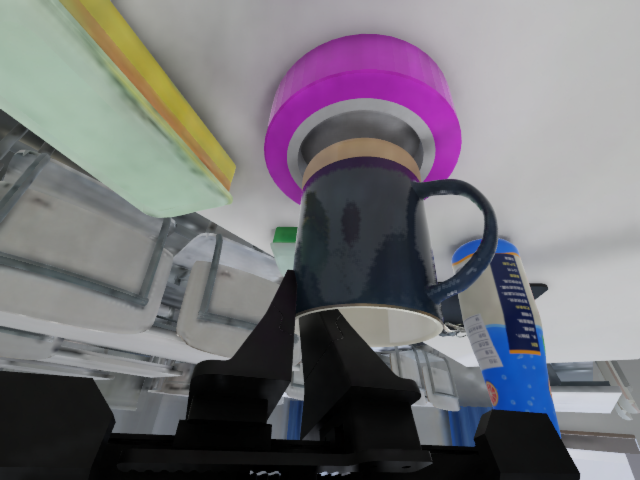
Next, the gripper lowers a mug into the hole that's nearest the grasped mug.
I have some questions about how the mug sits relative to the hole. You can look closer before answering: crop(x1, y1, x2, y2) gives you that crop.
crop(210, 0, 600, 390)
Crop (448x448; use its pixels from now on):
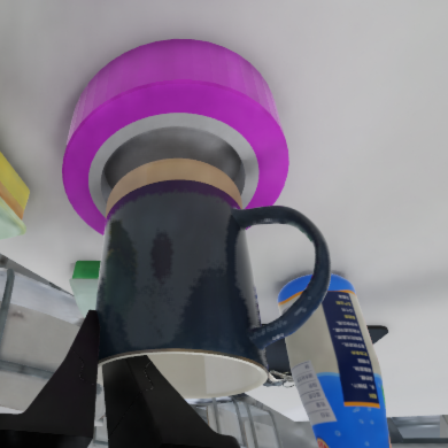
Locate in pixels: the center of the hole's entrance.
(171, 189)
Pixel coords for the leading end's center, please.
(172, 206)
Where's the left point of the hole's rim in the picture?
(101, 192)
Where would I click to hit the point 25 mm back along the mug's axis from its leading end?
(173, 240)
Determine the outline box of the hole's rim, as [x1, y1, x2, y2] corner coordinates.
[100, 126, 245, 233]
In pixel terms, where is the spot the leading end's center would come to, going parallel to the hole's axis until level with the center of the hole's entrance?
(172, 200)
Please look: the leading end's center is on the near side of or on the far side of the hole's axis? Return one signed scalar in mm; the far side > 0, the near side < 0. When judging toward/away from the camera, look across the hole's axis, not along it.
9.0
